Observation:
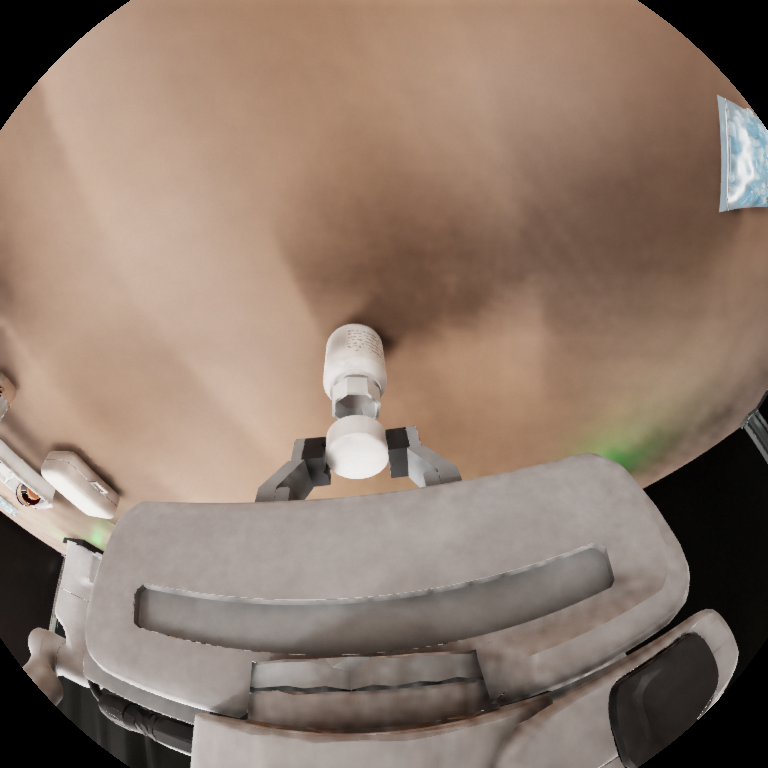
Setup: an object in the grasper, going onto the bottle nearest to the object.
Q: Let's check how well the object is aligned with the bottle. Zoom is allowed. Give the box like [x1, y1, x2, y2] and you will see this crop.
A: [310, 350, 430, 470]
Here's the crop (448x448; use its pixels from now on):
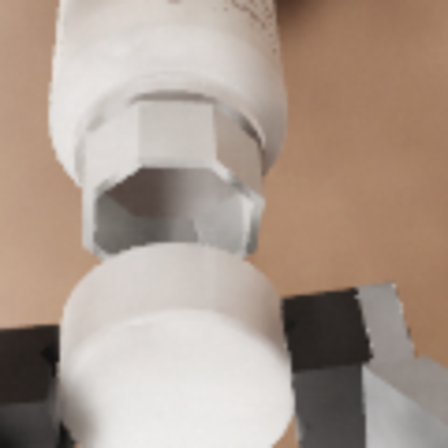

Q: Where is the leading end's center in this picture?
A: (174, 330)

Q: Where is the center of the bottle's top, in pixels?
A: (172, 224)

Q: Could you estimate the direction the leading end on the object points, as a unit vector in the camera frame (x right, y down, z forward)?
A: [-0.09, -0.53, 0.84]

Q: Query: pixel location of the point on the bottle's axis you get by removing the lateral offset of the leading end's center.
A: (173, 262)

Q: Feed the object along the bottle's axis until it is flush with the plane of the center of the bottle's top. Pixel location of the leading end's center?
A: (173, 292)

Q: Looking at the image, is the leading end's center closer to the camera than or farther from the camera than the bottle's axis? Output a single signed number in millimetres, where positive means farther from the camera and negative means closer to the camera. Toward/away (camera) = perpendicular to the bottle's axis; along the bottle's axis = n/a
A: 13.3

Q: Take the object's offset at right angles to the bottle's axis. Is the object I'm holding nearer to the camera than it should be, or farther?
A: It's farther than it should be.

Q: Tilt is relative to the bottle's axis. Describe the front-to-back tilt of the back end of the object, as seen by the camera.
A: Leaning toward the camera

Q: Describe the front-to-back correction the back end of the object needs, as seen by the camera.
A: Leaning away from the camera
